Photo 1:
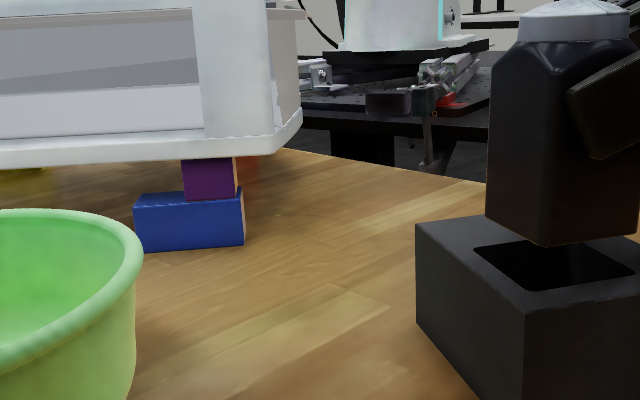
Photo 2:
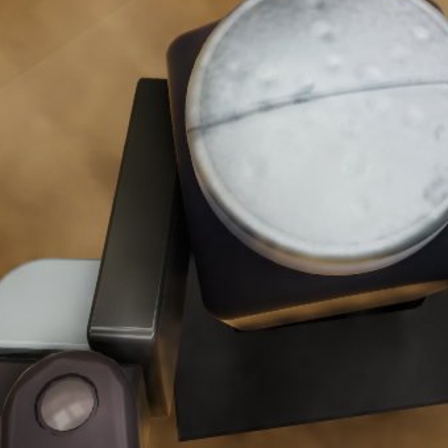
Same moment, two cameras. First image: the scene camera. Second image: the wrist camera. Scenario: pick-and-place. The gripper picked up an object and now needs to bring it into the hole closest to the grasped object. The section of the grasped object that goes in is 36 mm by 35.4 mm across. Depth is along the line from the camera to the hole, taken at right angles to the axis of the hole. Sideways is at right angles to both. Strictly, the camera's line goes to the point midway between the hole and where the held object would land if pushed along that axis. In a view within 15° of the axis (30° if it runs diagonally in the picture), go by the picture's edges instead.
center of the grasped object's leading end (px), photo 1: (556, 224)
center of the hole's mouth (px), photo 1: (549, 260)
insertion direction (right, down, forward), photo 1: [0.06, 0.95, 0.29]
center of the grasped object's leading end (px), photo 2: (312, 217)
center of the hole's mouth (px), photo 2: (313, 221)
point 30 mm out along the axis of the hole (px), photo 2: (320, 188)
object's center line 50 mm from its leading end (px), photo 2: (337, 149)
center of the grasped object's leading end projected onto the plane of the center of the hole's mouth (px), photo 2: (310, 229)
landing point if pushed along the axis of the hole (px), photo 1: (554, 260)
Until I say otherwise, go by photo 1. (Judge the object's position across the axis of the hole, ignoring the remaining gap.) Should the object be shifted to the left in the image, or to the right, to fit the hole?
It should be shifted to the left.
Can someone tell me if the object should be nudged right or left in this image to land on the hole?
It should be nudged left.
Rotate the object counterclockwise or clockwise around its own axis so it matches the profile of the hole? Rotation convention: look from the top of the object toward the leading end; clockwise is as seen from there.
clockwise
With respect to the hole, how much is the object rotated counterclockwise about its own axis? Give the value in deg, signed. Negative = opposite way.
3
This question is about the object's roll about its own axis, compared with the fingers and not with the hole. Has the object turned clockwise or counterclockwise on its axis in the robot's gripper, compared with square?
counterclockwise
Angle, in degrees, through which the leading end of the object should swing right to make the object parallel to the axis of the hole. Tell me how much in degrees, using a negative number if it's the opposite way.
1
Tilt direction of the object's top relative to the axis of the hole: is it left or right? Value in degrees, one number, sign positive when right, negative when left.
1
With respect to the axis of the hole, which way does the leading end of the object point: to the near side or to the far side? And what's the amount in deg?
near side, 1°
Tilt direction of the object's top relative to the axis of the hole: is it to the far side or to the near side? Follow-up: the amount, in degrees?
far side, 1°
